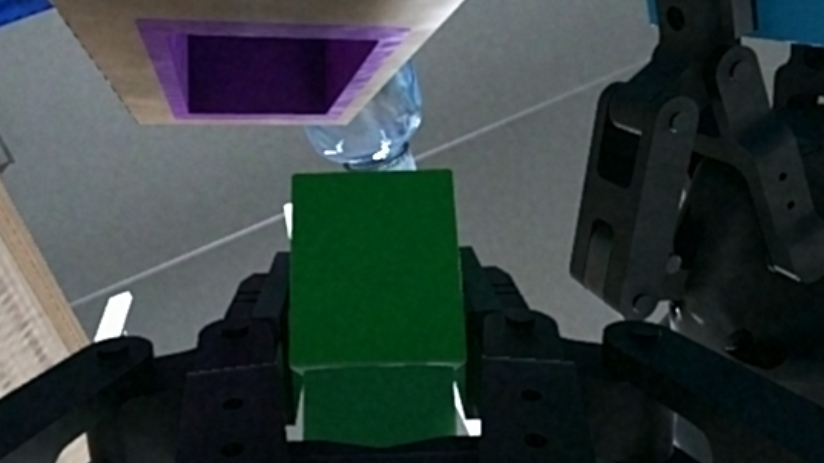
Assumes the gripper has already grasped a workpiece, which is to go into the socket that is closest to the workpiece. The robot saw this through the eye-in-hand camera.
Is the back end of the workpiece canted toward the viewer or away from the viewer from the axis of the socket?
Toward

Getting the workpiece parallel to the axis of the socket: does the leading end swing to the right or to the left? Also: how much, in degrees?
1.2 degrees left

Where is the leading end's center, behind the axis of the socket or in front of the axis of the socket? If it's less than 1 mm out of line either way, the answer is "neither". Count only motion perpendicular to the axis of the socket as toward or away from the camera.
Behind

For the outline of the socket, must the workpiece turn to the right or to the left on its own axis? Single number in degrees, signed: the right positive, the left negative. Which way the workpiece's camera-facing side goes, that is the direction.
11.8

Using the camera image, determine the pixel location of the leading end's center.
x=372, y=218

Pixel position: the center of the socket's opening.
x=265, y=84

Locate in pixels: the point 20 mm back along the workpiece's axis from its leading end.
x=375, y=304

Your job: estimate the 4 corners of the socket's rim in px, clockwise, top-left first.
x=164, y=33, x=380, y=40, x=326, y=115, x=188, y=114

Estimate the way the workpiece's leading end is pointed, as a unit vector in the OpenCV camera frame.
[-0.03, -0.94, 0.33]

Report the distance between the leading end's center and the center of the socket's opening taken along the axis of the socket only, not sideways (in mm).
29

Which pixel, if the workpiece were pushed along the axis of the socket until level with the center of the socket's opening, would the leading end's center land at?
x=368, y=94

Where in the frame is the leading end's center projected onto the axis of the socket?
x=268, y=218
